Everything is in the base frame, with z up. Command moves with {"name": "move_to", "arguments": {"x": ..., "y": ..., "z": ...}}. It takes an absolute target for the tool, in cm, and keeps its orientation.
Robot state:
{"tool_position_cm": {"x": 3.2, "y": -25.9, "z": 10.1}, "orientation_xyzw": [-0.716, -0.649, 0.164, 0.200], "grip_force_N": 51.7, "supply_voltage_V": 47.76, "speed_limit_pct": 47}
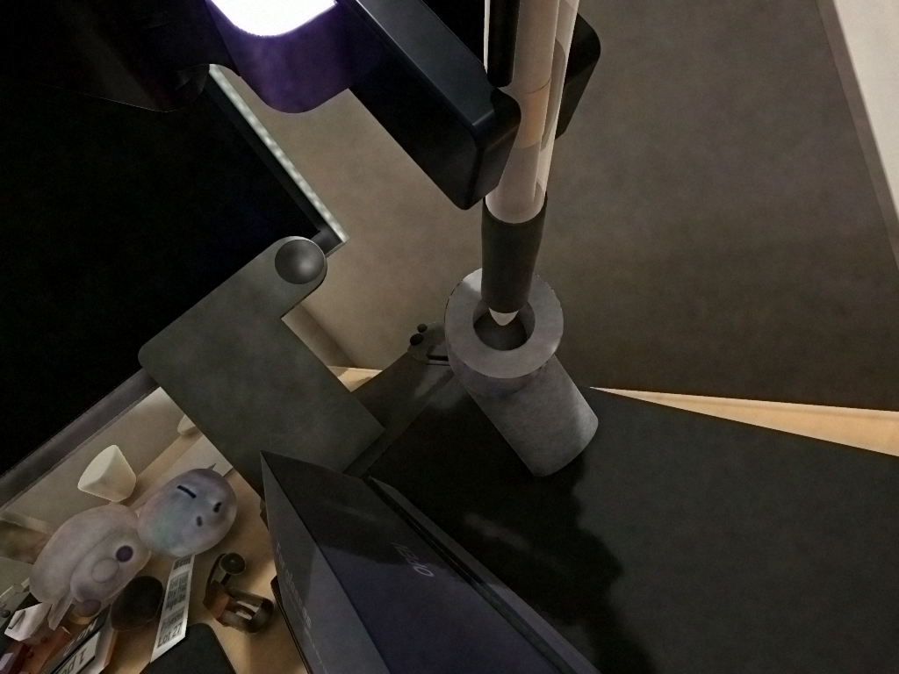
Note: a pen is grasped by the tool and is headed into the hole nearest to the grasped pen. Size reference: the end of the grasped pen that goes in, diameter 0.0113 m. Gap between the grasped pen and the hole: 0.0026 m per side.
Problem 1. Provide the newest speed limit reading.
47%
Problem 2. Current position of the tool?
{"x": 3.2, "y": -25.9, "z": 10.1}
